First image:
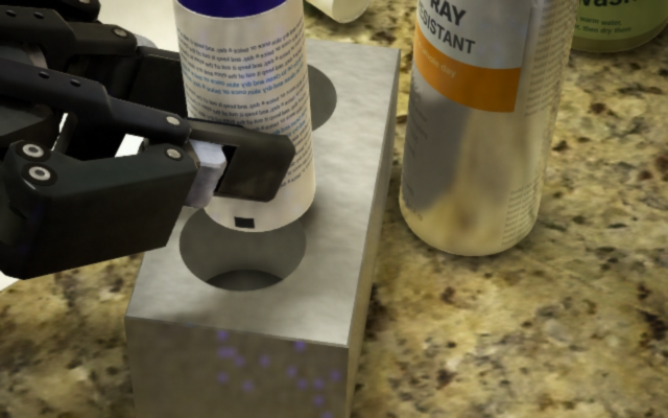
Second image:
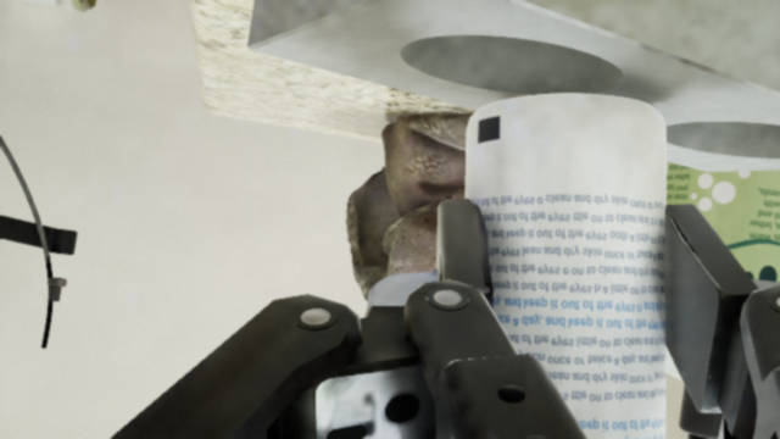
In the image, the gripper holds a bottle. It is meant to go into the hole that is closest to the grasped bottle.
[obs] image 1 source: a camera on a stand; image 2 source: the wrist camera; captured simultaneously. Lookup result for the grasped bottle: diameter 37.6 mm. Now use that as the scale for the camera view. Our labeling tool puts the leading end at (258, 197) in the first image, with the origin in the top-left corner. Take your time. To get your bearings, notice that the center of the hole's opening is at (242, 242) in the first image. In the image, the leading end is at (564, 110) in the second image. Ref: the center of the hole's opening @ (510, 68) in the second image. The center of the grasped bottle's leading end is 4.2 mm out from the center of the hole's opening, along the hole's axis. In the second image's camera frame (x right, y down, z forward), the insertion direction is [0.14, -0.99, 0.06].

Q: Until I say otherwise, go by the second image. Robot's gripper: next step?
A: Tilt the bottle's tail end 7 degrees to the left, pivoting on its leading end. Shift the bottle 11.0 mm to the left and 11.7 mm nearer to the camera. Then guide it straight in.
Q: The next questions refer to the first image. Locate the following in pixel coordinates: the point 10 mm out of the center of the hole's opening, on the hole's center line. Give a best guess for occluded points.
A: (242, 221)
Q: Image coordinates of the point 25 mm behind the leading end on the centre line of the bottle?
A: (252, 138)
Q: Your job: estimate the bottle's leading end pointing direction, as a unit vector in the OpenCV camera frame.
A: [0.04, 0.74, 0.67]
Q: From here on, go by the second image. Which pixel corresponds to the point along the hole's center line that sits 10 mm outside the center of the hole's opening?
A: (502, 122)
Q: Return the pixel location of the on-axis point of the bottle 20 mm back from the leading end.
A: (563, 213)
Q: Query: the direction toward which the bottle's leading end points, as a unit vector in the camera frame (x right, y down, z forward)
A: [0.03, -1.00, 0.08]
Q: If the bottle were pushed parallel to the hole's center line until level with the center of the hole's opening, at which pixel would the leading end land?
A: (567, 89)
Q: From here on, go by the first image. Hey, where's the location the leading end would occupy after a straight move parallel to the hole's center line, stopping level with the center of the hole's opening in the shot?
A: (258, 206)
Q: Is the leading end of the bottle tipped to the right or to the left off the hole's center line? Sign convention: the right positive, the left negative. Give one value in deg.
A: 4
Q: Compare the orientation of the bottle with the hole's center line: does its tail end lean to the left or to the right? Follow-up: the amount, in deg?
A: 4 degrees left
